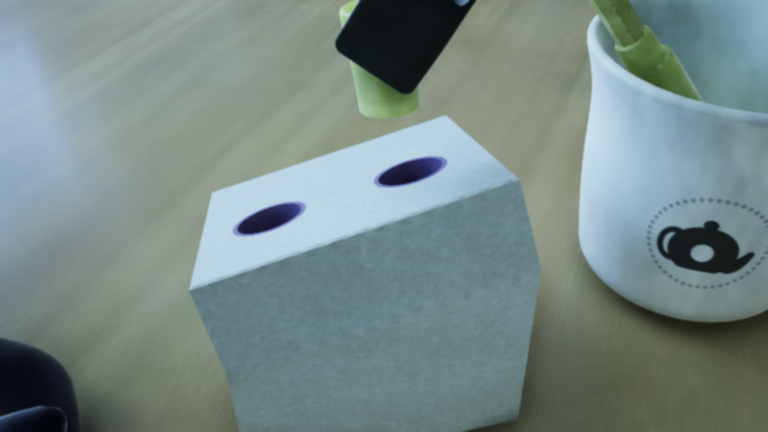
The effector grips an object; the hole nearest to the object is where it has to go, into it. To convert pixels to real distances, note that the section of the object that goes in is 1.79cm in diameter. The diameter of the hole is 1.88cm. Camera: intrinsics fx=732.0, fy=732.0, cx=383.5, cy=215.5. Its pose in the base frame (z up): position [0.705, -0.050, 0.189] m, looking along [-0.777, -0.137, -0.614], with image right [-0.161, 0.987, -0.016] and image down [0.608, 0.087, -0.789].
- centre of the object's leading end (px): [390, 106]
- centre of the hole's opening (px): [410, 171]
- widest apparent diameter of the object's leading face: 62 px
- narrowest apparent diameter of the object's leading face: 23 px
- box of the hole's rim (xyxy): [378, 157, 442, 185]
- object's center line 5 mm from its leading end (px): [387, 88]
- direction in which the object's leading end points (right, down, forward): [0.12, 0.86, 0.50]
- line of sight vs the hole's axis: 72°
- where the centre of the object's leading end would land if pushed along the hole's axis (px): [413, 184]
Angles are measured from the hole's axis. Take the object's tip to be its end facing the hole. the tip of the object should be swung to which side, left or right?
right
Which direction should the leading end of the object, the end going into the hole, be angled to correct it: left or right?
right
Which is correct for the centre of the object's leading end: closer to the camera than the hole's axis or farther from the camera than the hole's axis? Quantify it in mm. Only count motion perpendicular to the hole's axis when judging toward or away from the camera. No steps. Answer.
closer, 11 mm
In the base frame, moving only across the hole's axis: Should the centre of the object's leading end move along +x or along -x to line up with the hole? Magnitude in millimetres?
-x, 11 mm
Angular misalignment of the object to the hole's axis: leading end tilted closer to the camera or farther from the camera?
farther
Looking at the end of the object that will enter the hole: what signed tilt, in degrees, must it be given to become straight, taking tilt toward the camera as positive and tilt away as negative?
9°
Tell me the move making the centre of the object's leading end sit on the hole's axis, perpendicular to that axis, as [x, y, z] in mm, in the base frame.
[-10.8, -2.2, -3.3]
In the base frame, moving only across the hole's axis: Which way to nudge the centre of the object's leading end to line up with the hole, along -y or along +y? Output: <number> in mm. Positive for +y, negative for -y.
-2
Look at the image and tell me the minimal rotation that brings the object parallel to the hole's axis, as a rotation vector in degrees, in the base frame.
[11, -6, 1]
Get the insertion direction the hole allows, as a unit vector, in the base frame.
[0.22, 0.31, -0.93]
